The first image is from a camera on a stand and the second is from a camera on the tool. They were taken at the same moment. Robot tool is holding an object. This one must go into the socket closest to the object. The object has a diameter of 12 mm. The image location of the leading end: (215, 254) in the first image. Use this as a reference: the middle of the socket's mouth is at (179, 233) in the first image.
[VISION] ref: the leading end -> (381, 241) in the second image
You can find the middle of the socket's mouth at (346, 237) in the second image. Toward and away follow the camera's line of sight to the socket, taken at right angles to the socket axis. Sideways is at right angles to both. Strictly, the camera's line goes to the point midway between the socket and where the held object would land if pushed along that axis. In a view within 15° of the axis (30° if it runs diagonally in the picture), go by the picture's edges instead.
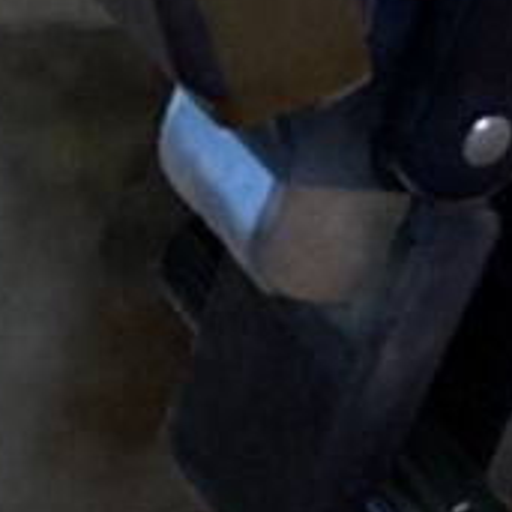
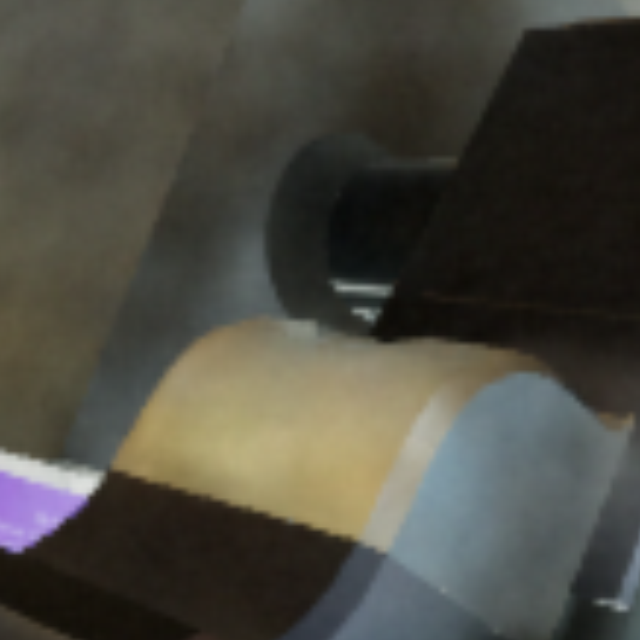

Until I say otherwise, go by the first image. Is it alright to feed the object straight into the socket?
Yes. It's lined up and straight, so push it straight in.
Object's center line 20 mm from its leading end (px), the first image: (315, 379)
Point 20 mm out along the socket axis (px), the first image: (273, 355)
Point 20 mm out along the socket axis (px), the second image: (558, 247)
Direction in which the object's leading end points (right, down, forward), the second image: [-0.81, -0.03, 0.59]
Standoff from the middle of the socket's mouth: 5.1 mm
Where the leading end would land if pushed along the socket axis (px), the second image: (332, 238)
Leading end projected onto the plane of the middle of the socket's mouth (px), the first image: (192, 225)
